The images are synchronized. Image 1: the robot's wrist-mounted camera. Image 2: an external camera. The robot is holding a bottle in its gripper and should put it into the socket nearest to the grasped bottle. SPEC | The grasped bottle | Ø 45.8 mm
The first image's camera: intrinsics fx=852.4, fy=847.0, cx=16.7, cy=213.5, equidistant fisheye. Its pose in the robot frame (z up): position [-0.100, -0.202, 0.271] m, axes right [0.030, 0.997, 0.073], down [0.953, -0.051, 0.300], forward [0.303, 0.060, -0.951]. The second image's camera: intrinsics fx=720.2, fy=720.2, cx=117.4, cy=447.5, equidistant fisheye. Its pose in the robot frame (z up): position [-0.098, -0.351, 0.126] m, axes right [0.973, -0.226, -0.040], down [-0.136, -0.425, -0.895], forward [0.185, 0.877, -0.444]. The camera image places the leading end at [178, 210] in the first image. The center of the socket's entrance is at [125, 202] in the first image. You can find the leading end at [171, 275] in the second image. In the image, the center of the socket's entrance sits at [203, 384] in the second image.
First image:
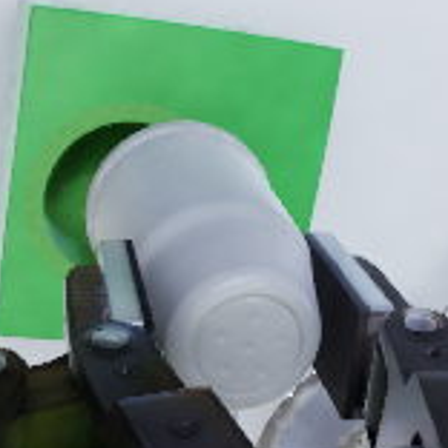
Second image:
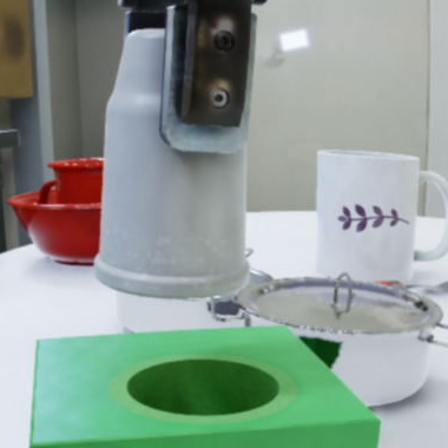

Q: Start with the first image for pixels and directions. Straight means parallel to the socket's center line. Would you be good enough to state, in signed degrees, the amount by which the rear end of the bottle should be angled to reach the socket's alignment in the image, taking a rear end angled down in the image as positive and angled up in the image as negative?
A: -1.6°
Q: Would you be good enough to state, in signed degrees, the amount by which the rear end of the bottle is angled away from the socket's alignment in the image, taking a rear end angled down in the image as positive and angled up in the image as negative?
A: +1.6°
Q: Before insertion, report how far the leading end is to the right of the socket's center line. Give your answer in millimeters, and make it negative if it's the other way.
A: 6.3
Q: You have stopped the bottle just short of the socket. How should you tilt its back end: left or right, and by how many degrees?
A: Right, 4.8°
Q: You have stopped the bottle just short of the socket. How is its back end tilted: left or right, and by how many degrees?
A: Left, 4.8°
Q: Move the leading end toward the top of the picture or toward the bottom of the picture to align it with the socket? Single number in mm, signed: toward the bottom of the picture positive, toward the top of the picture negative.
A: 7.8
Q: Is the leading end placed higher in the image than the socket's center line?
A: Yes
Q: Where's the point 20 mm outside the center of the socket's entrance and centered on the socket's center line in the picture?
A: [140, 224]
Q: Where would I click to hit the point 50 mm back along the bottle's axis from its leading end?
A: [221, 294]
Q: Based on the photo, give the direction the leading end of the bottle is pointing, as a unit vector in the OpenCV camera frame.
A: [0.01, -0.33, 0.95]
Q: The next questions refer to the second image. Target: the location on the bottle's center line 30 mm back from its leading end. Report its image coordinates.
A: [174, 176]
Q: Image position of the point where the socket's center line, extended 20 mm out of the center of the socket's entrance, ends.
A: [203, 322]
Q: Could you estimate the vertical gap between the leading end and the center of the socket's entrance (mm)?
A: 33.3 mm
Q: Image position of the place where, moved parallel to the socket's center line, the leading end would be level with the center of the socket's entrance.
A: [173, 380]
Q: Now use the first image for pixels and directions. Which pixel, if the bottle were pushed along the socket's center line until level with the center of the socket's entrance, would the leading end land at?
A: [148, 175]
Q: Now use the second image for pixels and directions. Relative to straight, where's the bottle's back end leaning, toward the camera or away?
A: It's leaning toward the camera.
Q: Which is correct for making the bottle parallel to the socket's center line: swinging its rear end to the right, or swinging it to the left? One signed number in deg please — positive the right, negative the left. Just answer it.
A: -2.9
